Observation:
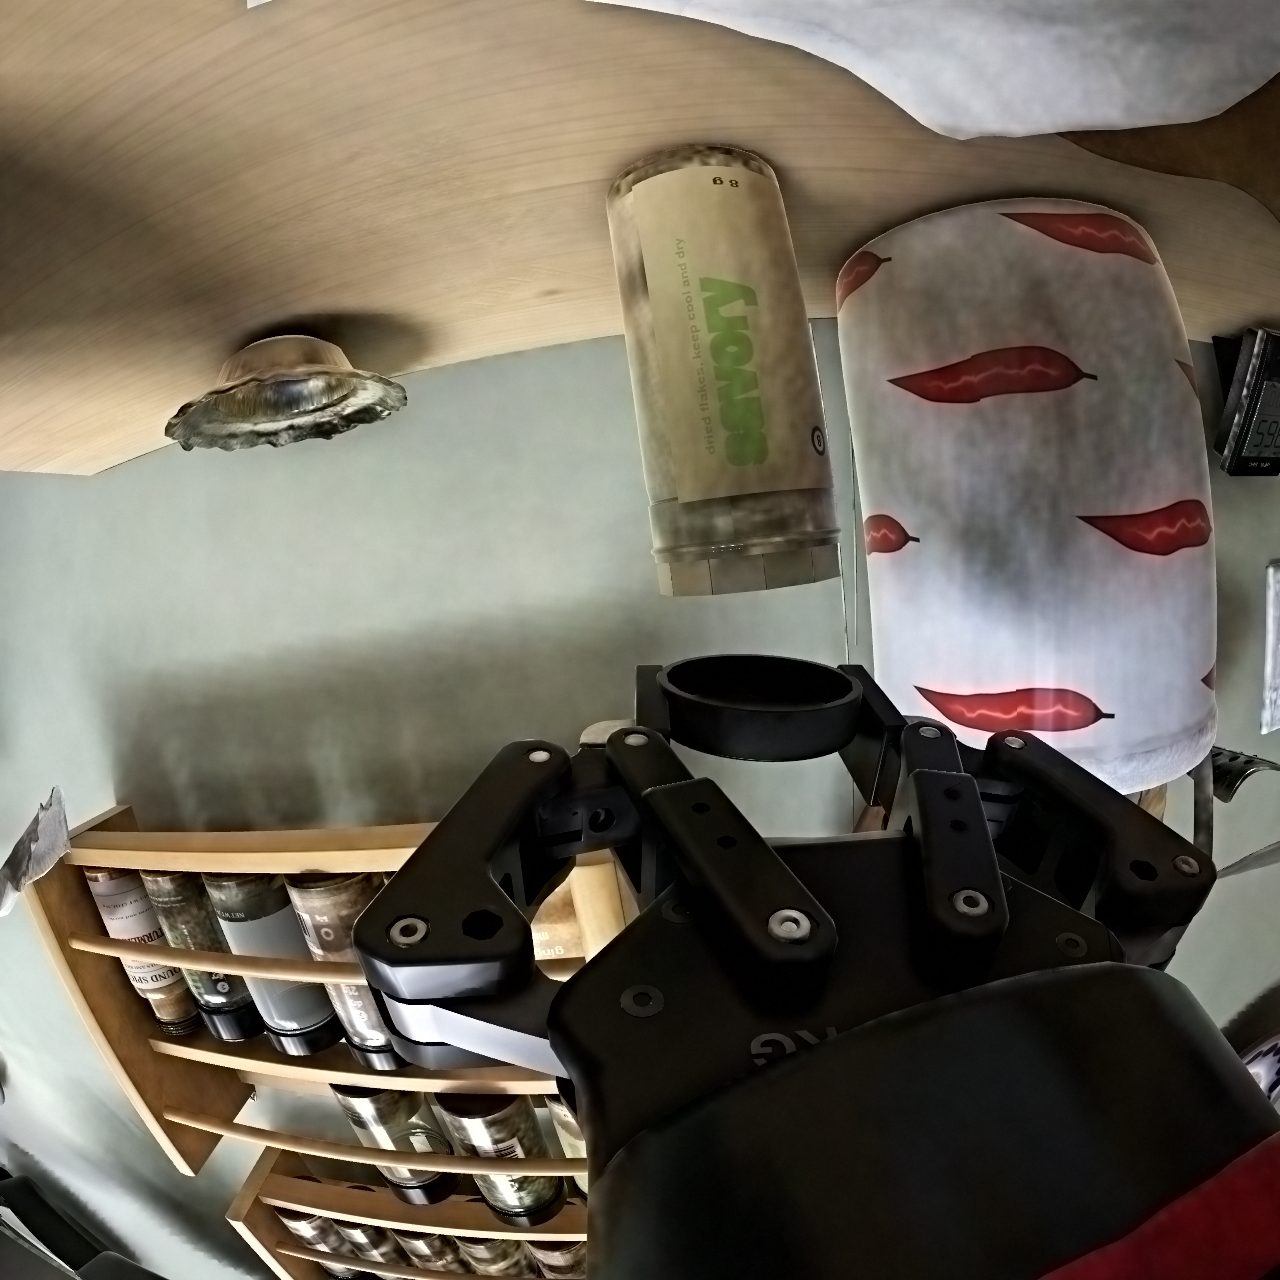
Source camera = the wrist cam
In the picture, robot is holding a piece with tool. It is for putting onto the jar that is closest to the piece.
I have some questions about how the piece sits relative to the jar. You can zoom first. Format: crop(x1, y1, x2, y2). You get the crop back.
crop(550, 420, 940, 810)
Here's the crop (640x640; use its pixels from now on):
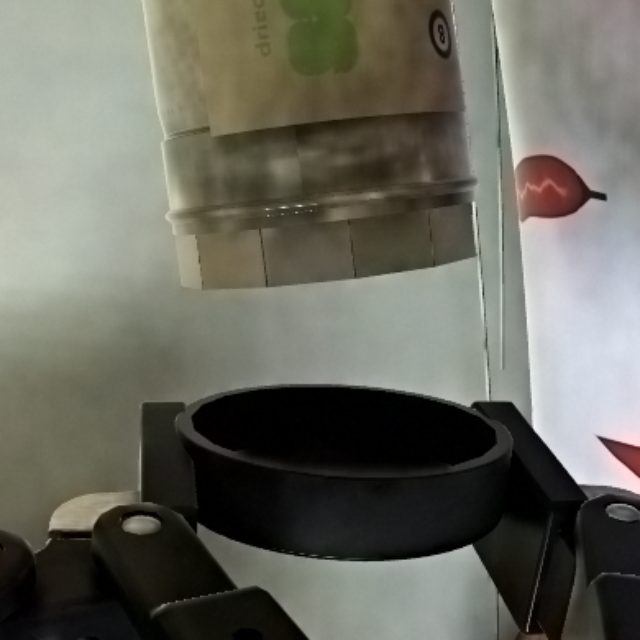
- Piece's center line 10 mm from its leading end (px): [340, 487]
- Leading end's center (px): [344, 423]

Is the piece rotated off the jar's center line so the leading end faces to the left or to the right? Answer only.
Right

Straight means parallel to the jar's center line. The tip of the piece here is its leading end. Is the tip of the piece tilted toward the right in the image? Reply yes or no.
yes

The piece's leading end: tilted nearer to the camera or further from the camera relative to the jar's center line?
Nearer

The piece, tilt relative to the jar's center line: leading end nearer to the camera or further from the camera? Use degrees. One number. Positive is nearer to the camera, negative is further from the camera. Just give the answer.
3
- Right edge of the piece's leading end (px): [510, 431]
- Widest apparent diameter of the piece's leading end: 337 px
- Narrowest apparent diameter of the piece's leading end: 93 px
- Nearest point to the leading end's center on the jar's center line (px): [346, 419]
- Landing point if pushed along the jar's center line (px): [328, 268]

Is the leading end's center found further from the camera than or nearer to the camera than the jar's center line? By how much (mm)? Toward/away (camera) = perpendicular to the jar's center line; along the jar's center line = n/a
Hard to tell from this view: probably between 6 mm nearer and 7 mm further. A closer look or another angle would help.
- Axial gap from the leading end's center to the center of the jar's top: 23 mm
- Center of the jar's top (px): [330, 267]
